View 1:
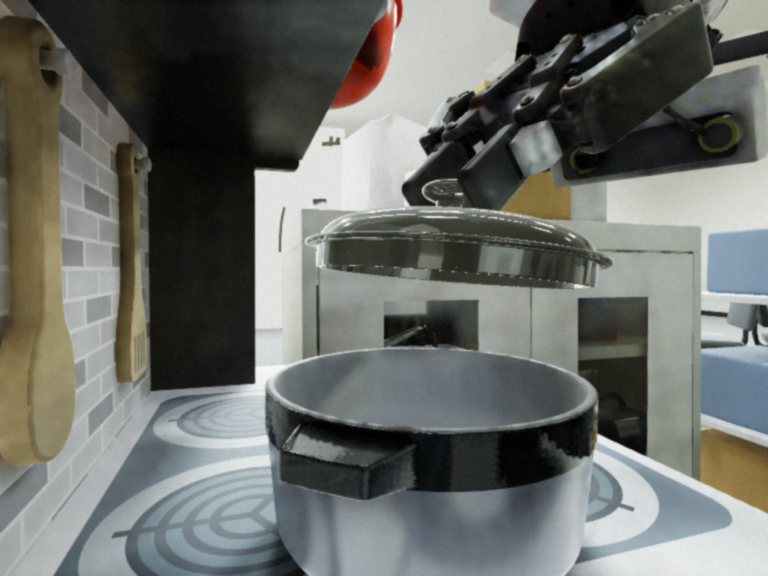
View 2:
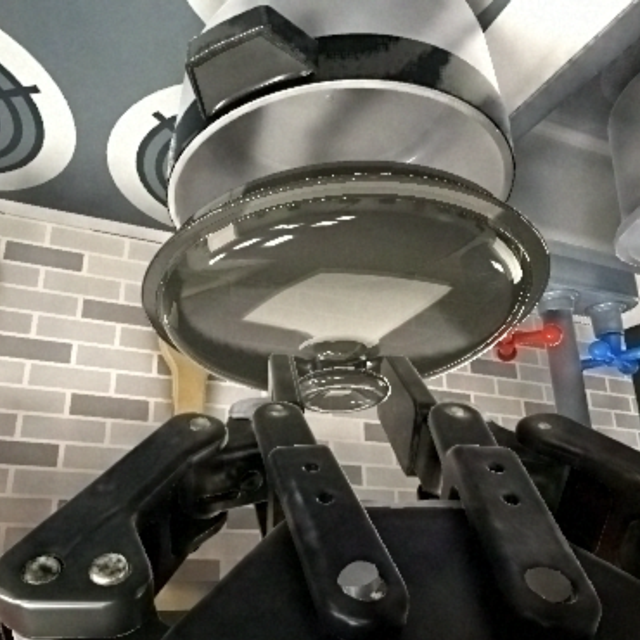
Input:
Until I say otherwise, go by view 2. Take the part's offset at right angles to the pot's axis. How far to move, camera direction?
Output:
16.0 mm away from the camera.

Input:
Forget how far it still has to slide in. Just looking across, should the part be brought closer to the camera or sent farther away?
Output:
farther away

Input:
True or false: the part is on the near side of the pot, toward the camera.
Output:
True

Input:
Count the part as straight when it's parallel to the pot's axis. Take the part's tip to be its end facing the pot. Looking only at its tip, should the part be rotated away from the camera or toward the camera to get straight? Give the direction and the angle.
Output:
Toward the camera, 5°

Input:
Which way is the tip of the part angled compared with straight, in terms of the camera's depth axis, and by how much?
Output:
Away from the camera, 5°

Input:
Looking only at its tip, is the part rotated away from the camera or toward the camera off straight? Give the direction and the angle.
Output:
Away from the camera, 5°

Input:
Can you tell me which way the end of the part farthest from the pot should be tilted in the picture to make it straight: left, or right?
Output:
Left

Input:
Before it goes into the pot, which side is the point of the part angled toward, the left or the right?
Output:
It's angled toward the left.
